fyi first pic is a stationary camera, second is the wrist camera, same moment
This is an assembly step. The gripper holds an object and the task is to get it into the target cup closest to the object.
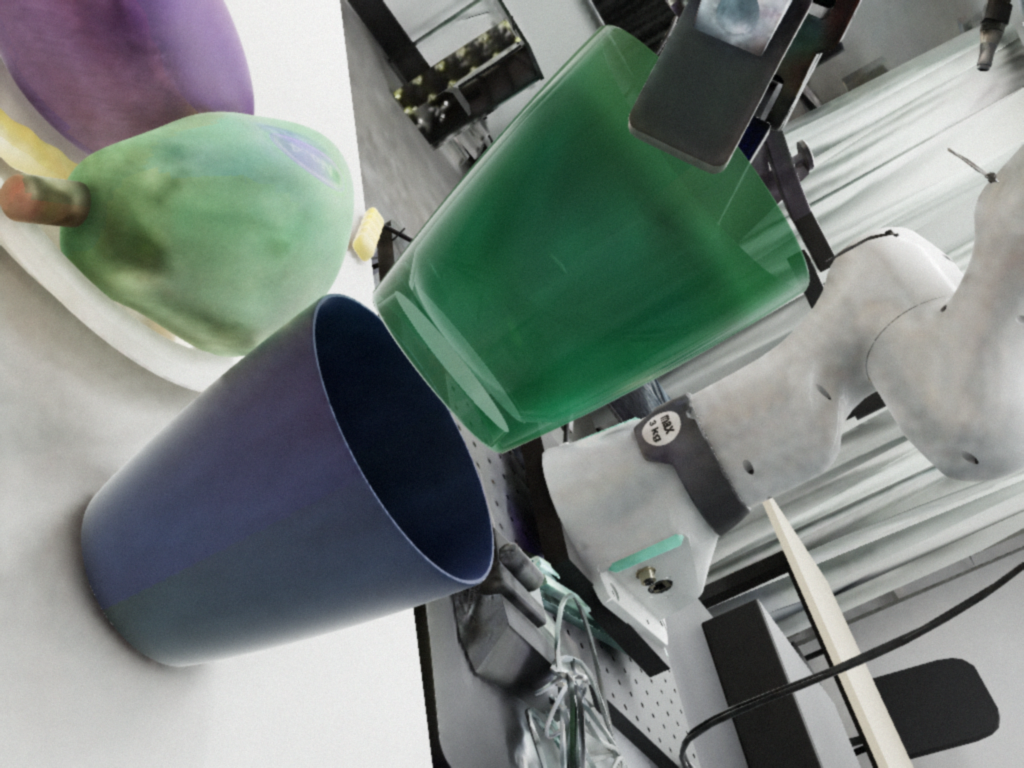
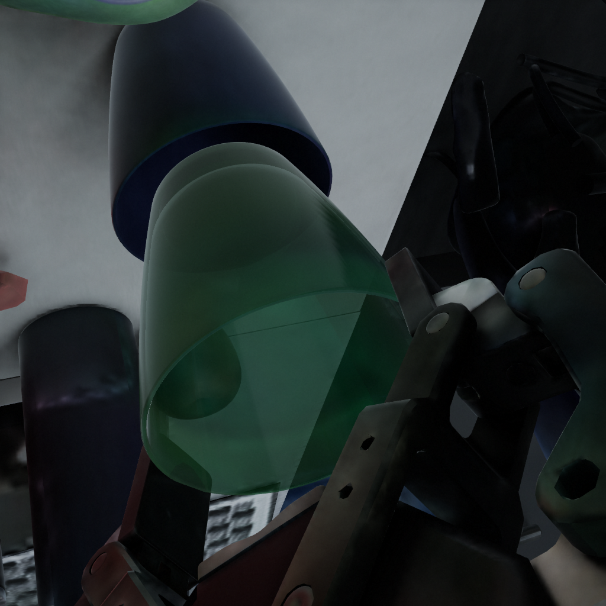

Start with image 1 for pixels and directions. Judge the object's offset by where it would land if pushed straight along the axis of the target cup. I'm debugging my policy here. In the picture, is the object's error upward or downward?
Upward

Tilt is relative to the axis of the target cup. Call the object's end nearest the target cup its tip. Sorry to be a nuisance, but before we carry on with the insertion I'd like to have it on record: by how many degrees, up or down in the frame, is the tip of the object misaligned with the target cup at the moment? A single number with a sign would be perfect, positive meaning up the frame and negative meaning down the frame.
-10°

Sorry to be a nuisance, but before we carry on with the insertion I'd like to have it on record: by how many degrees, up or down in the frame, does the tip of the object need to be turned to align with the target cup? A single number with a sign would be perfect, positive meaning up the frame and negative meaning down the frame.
+10°

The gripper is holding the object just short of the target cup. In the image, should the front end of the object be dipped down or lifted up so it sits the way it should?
up

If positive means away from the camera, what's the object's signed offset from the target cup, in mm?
+7.1 mm

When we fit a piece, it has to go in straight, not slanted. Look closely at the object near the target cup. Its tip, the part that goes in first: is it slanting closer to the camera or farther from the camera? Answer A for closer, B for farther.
A

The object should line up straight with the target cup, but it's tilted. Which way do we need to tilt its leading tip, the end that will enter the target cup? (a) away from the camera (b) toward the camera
a

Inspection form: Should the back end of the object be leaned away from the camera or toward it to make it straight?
The back end should be leaned 10° toward the camera.
